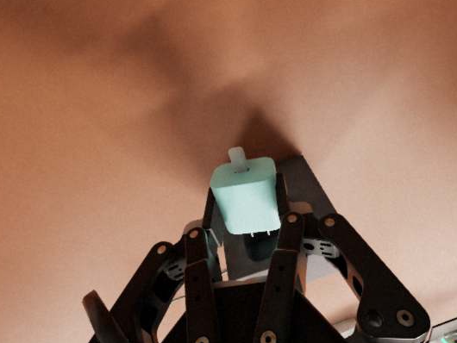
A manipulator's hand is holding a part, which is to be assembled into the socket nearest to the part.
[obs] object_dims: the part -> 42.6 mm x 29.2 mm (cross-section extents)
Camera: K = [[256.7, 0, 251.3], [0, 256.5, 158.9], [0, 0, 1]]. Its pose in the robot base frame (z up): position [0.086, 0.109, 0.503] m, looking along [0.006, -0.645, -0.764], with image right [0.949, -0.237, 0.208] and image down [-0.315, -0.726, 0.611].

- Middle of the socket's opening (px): (271, 237)
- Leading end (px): (260, 233)
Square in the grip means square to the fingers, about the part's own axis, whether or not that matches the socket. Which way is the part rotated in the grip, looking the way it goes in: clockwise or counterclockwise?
clockwise
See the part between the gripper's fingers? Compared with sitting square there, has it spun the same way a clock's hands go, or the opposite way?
It has spun the same way as a clock's hands, by 3°.
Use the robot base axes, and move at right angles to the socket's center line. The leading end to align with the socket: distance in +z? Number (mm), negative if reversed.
-4.7
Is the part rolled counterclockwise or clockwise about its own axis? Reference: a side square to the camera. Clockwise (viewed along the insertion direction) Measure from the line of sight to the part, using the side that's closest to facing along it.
Clockwise
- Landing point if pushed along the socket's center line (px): (265, 244)
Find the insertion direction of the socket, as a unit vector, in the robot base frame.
[0.00, -1.00, 0.00]
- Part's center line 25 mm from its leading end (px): (253, 208)
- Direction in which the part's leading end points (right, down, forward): [0.24, 0.85, 0.47]
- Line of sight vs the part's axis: 46 deg
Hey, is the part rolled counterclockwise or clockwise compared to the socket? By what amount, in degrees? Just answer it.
Clockwise, 15 deg
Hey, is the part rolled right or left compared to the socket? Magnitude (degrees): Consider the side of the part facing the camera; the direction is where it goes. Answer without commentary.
Left, 15 deg
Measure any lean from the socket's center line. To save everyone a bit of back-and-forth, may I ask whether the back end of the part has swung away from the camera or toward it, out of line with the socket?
Away
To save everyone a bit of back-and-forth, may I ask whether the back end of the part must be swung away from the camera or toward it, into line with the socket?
Toward
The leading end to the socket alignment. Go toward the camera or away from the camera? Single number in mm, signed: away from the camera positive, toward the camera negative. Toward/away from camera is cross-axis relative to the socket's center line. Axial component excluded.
+4.3
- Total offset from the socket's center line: 8.3 mm
